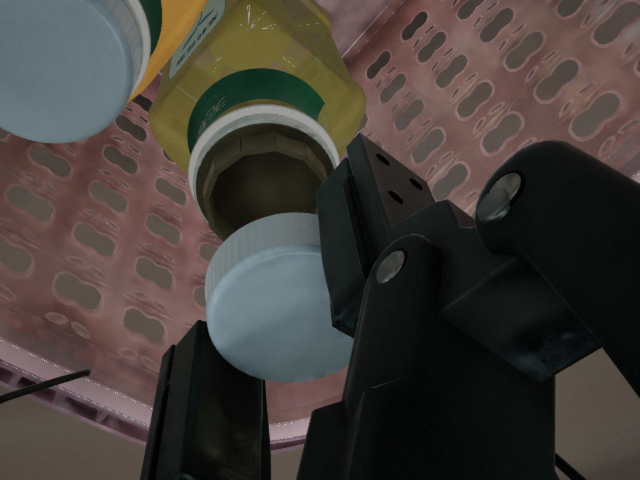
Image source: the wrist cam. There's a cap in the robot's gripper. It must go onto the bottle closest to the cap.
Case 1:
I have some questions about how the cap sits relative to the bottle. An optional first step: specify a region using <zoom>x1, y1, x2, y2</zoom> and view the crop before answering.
<zoom>100, 80, 410, 390</zoom>
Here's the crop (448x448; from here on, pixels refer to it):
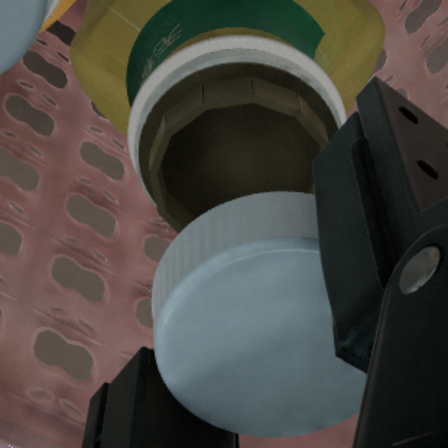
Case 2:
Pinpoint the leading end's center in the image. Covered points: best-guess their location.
x=276, y=296
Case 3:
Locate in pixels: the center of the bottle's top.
x=243, y=180
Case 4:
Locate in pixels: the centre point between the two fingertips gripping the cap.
x=270, y=275
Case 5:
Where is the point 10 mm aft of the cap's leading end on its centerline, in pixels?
x=281, y=336
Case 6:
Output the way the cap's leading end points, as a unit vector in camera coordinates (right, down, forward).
[-0.11, -0.55, 0.83]
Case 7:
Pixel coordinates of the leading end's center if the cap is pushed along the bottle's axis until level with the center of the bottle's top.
x=263, y=199
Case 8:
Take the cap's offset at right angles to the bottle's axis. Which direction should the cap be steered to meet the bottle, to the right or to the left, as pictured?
It should be steered to the left.
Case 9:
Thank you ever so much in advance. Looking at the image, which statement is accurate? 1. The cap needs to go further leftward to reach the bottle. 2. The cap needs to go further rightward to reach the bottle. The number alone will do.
1
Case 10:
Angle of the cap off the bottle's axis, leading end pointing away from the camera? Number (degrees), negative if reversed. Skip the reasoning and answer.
0
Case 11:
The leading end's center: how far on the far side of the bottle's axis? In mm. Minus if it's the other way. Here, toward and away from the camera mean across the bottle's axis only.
4
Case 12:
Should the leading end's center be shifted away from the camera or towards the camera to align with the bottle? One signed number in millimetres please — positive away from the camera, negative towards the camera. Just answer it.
-4
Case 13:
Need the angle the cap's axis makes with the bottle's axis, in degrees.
0
